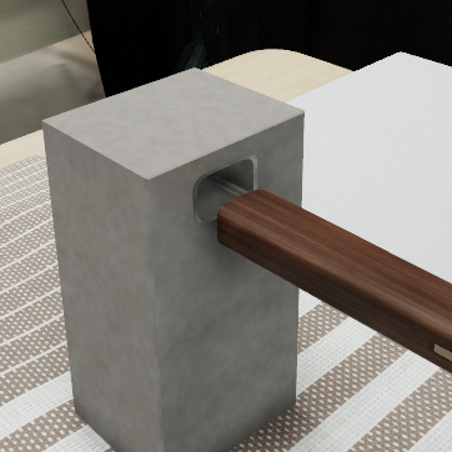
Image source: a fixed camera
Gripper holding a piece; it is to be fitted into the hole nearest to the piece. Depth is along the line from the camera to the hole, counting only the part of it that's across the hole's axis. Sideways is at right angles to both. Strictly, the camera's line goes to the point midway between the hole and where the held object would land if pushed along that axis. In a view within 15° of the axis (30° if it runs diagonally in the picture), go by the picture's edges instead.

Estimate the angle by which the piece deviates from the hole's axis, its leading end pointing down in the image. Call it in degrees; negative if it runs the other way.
0
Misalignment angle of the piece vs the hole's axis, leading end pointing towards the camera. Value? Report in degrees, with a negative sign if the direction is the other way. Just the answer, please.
0
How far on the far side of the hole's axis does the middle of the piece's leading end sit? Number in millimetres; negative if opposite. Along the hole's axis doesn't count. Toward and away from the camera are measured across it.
3.6
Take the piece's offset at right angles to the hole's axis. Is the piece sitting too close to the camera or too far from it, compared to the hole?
Too far
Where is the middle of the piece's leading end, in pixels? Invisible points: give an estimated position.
(236, 212)
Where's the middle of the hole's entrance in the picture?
(226, 189)
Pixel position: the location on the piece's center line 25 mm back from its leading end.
(319, 257)
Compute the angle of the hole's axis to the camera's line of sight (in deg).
50
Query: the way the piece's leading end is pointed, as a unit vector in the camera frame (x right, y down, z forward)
[-0.66, -0.30, 0.69]
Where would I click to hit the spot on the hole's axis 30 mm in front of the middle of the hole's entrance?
(326, 241)
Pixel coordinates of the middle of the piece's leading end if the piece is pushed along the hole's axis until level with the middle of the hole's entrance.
(227, 207)
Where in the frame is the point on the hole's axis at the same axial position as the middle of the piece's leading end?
(234, 193)
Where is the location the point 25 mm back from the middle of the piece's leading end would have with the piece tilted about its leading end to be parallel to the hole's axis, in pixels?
(319, 257)
